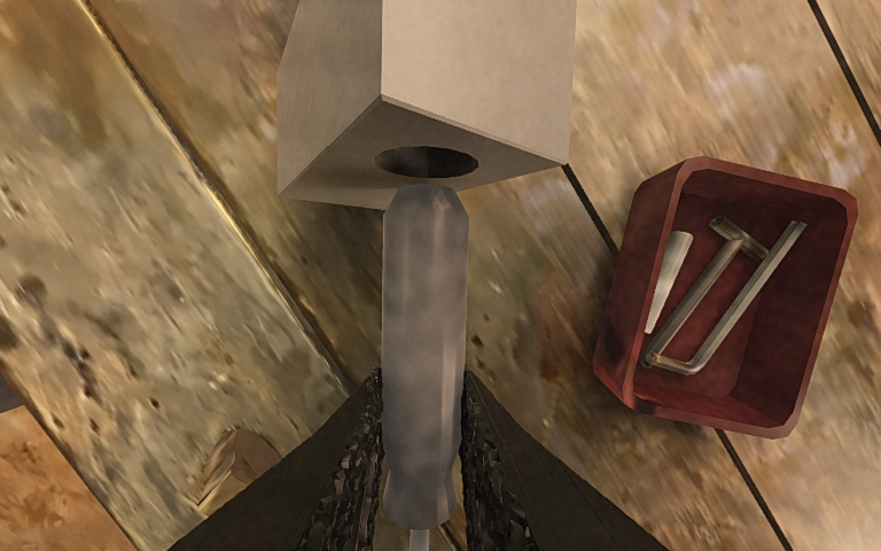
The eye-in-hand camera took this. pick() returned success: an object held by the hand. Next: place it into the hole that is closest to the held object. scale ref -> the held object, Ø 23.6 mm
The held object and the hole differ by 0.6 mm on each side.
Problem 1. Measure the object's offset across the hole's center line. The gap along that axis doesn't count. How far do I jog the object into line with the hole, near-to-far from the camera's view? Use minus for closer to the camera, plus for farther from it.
-10.5 mm
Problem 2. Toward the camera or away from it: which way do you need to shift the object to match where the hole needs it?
Toward
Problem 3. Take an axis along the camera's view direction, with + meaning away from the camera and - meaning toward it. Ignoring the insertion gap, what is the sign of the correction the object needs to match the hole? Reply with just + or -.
-
